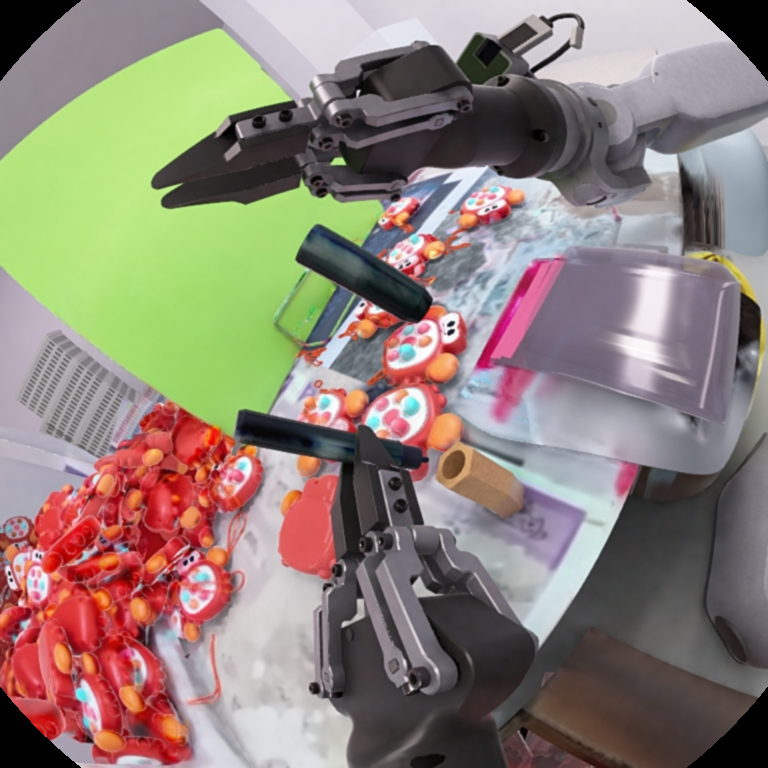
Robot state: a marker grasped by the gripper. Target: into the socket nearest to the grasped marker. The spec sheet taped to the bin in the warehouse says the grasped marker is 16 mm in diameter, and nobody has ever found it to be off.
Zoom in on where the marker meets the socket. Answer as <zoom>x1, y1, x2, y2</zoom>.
<zoom>310, 350, 500, 540</zoom>
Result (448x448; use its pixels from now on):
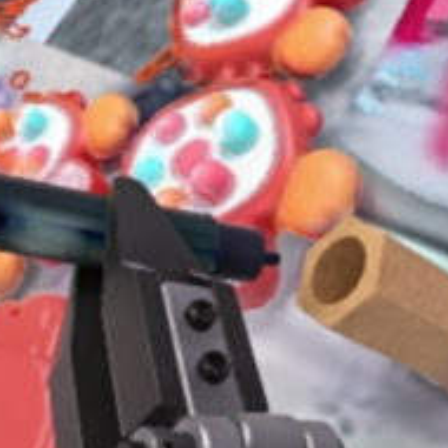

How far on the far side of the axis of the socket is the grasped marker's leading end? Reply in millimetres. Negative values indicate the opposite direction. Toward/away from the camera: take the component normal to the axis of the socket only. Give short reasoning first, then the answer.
Leading end at (279, 259), socket at (338, 270)
Gap along the axis ≈ 19.2 mm
Pushed straight in, it lands at (335, 289)
Its miss has a component of 6.9 px closer to the camera
Scale that way ≈ 2.57 px/mm
Offset = 6.9 / 2.57 = 2.7 mm
So: -2.7

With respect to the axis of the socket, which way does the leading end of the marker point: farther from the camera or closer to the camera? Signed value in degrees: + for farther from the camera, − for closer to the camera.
2

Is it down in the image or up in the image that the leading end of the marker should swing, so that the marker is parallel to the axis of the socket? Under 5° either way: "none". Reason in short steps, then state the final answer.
Leading end at (279, 259)
50 mm back along its center line: (79, 227)
If it were straight, that would be at (102, 162)
The difference has a component of 67.5 px down in the image
At about 4.92 px/mm, that's 67.5 / 4.92 = 13.7 mm
Its rear end leans asin(13.7 / 50) = 16° that way, so its leading end points up in the image
So: down

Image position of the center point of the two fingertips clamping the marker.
(110, 198)

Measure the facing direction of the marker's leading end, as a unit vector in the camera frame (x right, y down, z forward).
[0.87, 0.24, 0.44]

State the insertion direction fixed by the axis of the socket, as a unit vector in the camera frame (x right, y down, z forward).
[0.78, 0.50, 0.38]

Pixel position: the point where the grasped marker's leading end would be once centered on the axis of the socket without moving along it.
(283, 239)
